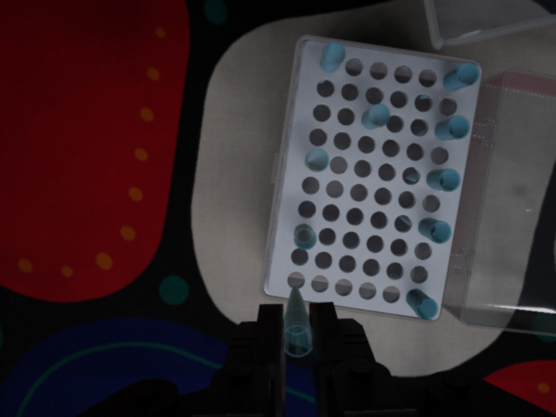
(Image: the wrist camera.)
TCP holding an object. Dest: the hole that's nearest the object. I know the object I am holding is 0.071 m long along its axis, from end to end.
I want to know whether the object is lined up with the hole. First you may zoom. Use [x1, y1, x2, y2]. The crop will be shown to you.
[230, 230, 330, 330]
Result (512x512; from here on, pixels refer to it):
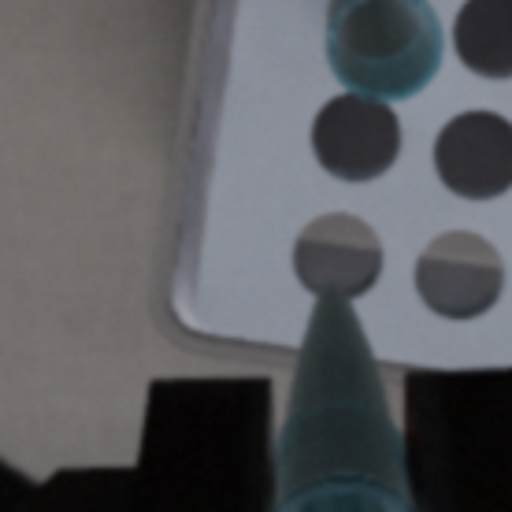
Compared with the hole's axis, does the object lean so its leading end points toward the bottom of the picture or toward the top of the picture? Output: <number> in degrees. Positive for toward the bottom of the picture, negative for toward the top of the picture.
1
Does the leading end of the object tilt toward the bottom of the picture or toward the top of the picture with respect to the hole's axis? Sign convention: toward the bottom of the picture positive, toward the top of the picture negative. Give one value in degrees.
1
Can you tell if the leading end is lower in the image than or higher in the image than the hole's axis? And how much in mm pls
1.7 mm higher
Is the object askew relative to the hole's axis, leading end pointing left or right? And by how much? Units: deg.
1 deg right
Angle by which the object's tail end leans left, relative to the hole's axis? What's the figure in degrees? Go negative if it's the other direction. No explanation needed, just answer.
1
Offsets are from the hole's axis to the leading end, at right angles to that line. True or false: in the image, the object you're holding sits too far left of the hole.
True
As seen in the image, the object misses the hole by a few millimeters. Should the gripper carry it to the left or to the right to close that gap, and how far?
To the right, 1.1 mm
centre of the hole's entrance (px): (338, 255)
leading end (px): (331, 289)
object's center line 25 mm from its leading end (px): (335, 363)
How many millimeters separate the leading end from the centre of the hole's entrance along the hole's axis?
Unclear when looking along the axis: about 12 to 36 mm. A side view would settle it.
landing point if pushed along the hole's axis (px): (325, 236)
